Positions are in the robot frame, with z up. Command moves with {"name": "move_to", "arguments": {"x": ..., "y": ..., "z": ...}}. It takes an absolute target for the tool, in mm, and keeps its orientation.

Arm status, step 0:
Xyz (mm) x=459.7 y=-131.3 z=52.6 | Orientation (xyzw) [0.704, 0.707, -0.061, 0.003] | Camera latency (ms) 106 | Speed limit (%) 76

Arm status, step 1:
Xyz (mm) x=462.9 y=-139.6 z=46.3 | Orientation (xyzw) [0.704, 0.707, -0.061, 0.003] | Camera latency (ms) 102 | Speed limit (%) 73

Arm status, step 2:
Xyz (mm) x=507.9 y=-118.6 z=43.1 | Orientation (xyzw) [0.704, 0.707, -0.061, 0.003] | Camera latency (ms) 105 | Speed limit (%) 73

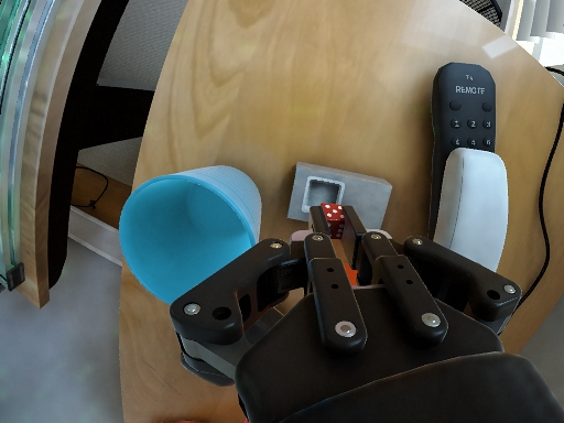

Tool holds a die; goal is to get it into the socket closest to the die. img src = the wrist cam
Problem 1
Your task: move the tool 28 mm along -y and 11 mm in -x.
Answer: {"name": "move_to", "arguments": {"x": 496.9, "y": -146.6, "z": 43.1}}
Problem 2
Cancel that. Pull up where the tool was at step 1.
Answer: x=462.9 y=-139.6 z=46.3
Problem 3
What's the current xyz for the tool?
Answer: x=507.9 y=-118.6 z=43.1
